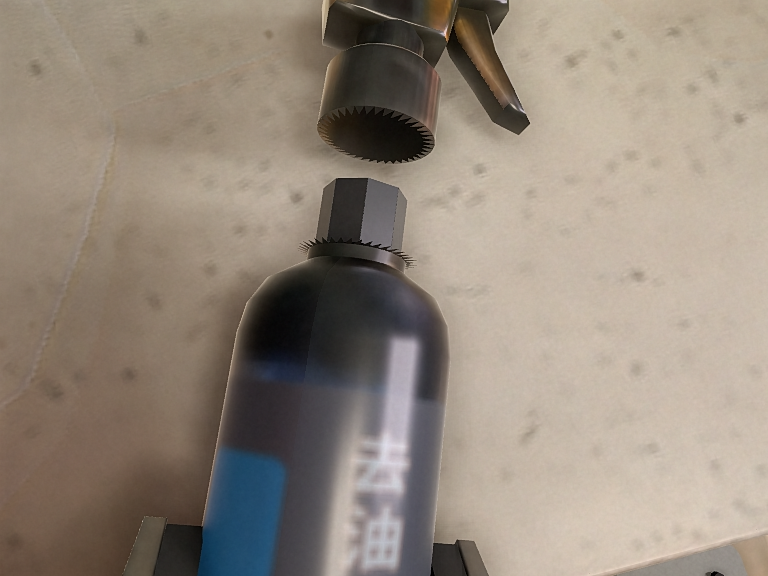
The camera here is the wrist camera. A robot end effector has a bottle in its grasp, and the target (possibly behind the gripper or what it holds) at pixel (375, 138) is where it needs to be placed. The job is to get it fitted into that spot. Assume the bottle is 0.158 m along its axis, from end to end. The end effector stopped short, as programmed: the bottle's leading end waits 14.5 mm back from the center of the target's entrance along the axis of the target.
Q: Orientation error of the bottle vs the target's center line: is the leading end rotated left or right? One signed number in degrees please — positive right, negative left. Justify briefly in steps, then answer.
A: Leading end at (365, 194)
50 mm back along its center line: (337, 398)
If it were straight, that would be at (335, 398)
The difference has a component of 2.4 px right
At about 4.38 px/mm, that's 2.4 / 4.38 = 0.5 mm
Its tail end leans asin(0.5 / 50) = 1° that way, so its leading end points left
=> -1

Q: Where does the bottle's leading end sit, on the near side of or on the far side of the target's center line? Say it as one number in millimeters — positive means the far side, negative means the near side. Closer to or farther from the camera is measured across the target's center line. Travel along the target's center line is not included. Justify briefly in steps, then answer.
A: Leading end at (365, 194), target at (375, 138)
Gap along the axis ≈ 14.5 mm
Pushed straight in, it lands at (373, 140)
Its miss has a component of 2.8 px to the far side
Scale that way ≈ 1.84 px/mm
Offset = 2.8 / 1.84 = 1.5 mm
=> 1.5

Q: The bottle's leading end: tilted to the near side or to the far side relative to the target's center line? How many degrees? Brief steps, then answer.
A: If it were straight, the bottle would be seen about 69° from end-on
It's seen about 69° from end-on
Its tail end leans 69 - 69 = 0°
=> 0°

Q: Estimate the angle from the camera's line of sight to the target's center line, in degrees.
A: 63°

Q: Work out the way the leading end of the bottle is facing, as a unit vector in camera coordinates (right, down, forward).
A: [0.12, -0.97, 0.21]
